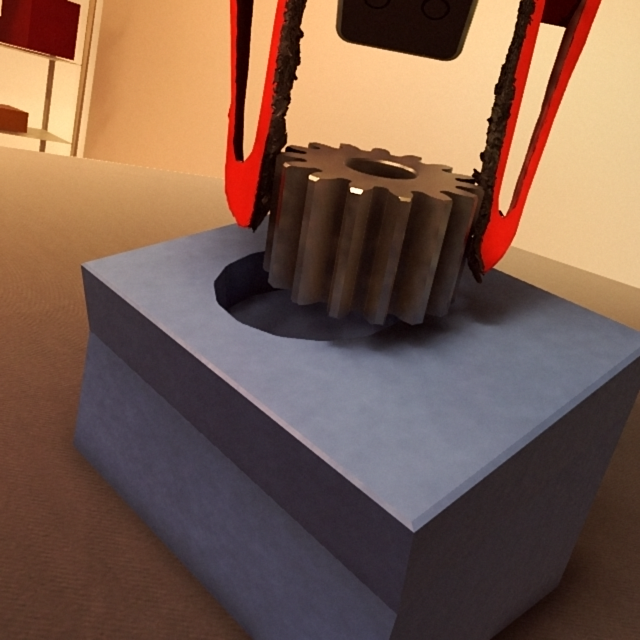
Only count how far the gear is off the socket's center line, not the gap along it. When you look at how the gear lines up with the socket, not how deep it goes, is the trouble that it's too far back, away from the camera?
No

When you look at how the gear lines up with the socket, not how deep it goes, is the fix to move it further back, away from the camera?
Yes

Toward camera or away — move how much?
2.4 mm away from the camera.

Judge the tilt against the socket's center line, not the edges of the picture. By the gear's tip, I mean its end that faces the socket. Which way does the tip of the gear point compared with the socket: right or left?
Left

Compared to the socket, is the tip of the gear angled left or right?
Left.

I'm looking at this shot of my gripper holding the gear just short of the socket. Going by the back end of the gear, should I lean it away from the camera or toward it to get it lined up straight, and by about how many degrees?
Toward the camera, 5°

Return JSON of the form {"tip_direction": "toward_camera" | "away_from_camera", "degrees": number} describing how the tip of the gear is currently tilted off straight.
{"tip_direction": "toward_camera", "degrees": 5}

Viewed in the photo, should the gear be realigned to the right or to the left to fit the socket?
Left
